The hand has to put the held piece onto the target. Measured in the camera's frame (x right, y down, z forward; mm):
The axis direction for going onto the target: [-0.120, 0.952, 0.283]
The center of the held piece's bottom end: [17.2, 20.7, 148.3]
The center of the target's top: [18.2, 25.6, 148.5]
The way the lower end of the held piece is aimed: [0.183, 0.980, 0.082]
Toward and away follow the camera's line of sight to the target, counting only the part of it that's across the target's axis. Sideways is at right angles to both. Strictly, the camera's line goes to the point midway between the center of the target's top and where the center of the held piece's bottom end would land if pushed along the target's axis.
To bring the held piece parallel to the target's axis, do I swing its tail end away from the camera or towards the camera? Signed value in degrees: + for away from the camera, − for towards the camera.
-9
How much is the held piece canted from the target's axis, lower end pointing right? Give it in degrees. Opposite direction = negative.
19
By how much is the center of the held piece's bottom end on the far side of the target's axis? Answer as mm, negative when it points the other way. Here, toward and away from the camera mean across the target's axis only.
0.9
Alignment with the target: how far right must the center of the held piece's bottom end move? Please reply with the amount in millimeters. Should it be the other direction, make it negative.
1.8
